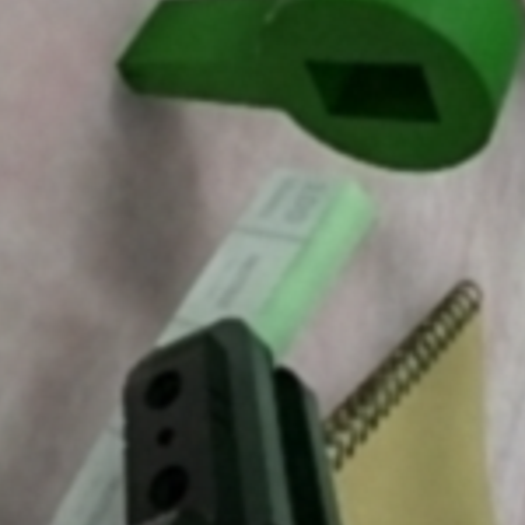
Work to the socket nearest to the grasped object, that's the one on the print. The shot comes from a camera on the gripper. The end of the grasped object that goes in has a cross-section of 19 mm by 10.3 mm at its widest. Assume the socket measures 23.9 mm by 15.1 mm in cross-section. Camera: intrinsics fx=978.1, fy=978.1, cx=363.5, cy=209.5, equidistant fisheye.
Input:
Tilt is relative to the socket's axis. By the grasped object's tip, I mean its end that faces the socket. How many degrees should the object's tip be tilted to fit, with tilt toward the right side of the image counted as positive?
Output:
-7°

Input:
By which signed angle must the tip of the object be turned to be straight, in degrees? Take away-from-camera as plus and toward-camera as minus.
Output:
+9°

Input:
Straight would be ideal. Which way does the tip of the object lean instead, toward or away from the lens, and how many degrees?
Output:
Toward the lens, 9°

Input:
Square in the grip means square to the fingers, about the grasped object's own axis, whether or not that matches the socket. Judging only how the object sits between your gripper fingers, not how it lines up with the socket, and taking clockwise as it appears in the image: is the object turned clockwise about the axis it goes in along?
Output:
No

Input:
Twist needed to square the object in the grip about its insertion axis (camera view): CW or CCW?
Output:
CW

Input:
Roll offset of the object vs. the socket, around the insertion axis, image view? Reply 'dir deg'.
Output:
ccw 15

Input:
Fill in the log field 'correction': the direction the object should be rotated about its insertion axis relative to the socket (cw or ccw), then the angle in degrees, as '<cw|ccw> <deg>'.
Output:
cw 15

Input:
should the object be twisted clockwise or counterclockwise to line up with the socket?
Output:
clockwise

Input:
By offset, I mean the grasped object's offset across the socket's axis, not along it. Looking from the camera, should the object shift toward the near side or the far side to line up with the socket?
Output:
Near side

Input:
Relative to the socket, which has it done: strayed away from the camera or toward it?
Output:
away
